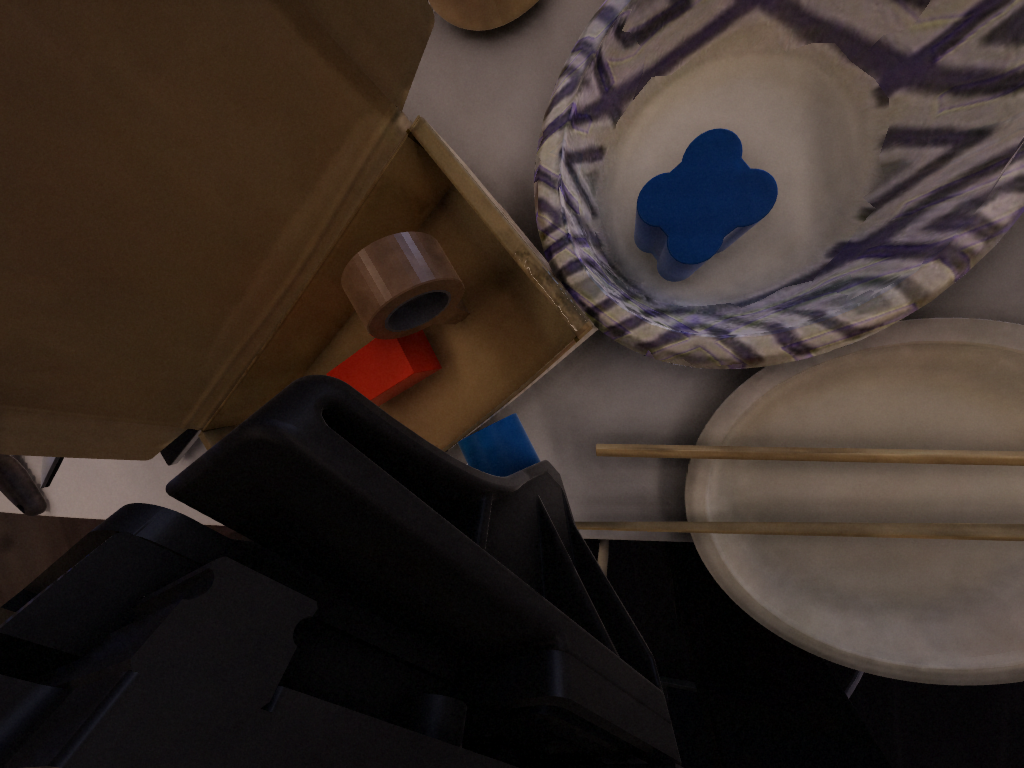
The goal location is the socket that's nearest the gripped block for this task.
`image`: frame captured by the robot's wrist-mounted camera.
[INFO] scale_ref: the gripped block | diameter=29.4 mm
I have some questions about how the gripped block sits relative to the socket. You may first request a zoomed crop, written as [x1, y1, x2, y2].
[280, 210, 600, 530]
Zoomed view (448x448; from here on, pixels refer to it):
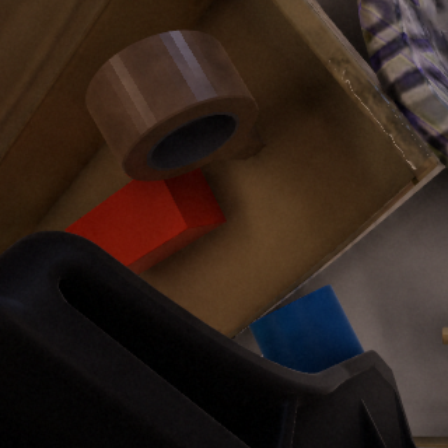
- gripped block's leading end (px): [289, 304]
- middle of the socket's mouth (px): [195, 142]
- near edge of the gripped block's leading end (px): [289, 303]
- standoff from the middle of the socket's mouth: 61 mm
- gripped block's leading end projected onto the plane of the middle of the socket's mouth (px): [195, 142]
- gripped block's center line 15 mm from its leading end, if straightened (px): [313, 344]
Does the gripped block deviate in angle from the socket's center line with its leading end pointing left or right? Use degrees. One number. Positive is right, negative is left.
4
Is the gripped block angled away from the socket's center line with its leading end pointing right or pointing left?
right
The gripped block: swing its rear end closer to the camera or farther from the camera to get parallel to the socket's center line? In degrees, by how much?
3° farther
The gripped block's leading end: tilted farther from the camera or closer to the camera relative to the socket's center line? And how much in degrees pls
3° farther
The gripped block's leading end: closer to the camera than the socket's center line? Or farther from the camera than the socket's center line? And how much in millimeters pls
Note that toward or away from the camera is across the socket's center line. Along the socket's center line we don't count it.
0 mm
